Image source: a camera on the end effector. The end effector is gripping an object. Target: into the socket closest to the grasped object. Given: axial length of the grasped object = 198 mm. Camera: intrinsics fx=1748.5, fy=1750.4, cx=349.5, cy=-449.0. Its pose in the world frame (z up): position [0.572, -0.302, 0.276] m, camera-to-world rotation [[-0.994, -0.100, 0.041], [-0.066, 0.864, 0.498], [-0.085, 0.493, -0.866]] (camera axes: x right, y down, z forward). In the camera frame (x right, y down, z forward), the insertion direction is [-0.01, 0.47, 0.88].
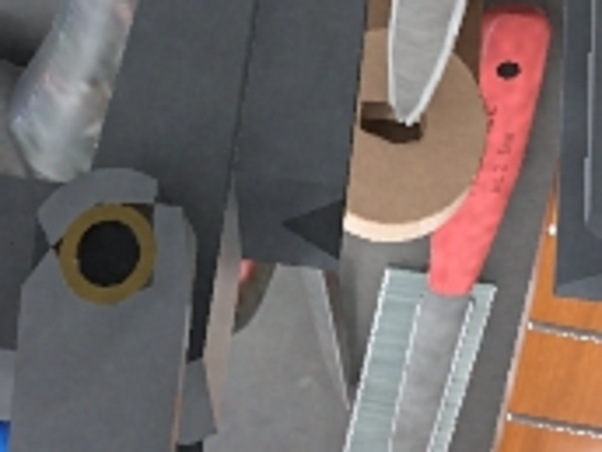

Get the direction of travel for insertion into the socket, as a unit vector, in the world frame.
[0.00, 0.85, -0.53]
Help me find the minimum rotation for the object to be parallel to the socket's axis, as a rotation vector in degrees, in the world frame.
[-3, 0, 0]
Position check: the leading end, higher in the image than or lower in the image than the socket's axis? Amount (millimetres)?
Lower, 0.3 mm
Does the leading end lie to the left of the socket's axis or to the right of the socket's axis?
Right
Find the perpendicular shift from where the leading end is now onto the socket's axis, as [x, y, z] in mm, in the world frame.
[2.1, -0.1, -0.1]
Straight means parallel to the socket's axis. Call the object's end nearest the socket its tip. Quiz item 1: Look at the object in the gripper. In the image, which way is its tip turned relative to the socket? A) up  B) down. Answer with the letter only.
B
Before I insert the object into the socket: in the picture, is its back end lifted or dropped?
Lifted
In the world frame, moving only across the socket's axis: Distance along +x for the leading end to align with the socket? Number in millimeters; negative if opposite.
+2.1
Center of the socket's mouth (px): (392, 123)
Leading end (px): (405, 120)
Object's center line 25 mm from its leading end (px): (412, 83)
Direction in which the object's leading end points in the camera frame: [-0.02, 0.52, 0.85]
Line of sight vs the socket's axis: 10°
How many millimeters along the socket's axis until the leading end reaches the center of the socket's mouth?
Unclear when looking along the axis: roughly 0 to 15 mm. A side view would help.
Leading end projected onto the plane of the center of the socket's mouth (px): (404, 125)
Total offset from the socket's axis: 2.1 mm
